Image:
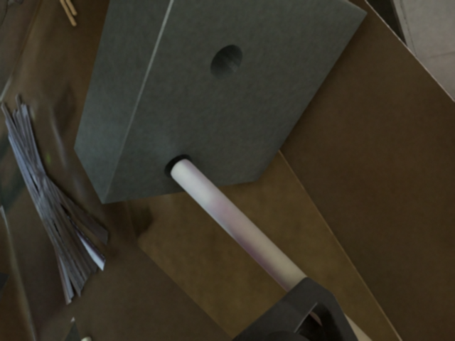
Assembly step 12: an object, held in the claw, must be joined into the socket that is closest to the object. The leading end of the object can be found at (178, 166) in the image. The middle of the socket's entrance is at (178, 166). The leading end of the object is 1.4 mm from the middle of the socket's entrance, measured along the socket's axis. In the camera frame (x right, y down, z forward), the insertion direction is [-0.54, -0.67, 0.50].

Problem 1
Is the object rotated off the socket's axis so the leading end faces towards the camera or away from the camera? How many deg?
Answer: towards, 10°
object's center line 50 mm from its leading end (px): (248, 235)
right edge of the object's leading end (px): (186, 158)
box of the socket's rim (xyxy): [164, 154, 192, 178]
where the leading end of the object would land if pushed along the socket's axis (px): (177, 164)
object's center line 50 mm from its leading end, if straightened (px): (232, 242)
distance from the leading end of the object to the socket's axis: 1.9 mm
